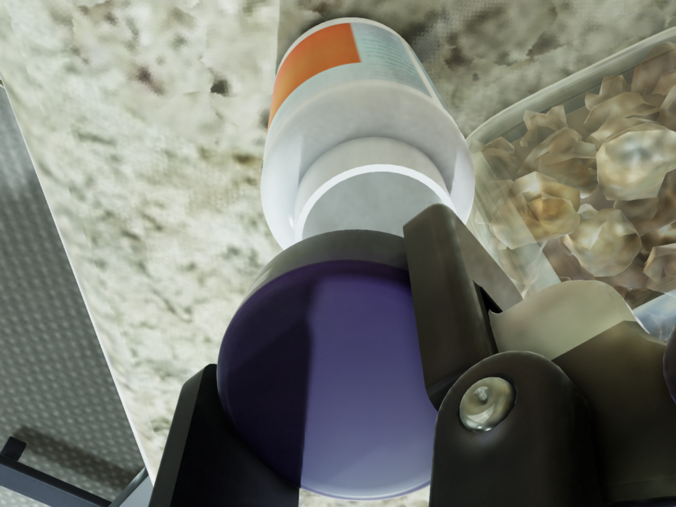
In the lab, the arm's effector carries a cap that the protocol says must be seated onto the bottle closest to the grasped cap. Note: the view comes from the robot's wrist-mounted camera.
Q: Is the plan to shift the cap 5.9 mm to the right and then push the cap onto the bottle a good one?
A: No. Swing the cap's back end 7° to the right and 9° further from the camera, pivoting on its leading end. Then make that move, and push it straight on.

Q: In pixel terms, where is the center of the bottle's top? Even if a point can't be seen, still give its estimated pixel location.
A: (377, 241)

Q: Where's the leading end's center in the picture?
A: (359, 343)

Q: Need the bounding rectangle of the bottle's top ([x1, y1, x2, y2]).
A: [295, 164, 460, 309]

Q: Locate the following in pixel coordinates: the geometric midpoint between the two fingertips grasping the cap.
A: (344, 332)

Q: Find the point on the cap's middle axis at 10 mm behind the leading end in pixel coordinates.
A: (354, 377)

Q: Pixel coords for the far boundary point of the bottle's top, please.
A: (386, 309)

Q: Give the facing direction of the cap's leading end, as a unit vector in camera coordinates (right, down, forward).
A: [0.10, -0.37, 0.92]

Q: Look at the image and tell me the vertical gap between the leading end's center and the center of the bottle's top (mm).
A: 32.9 mm

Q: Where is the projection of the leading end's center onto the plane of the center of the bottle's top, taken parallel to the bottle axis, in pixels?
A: (348, 244)

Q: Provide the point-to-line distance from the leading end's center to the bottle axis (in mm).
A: 5.9 mm
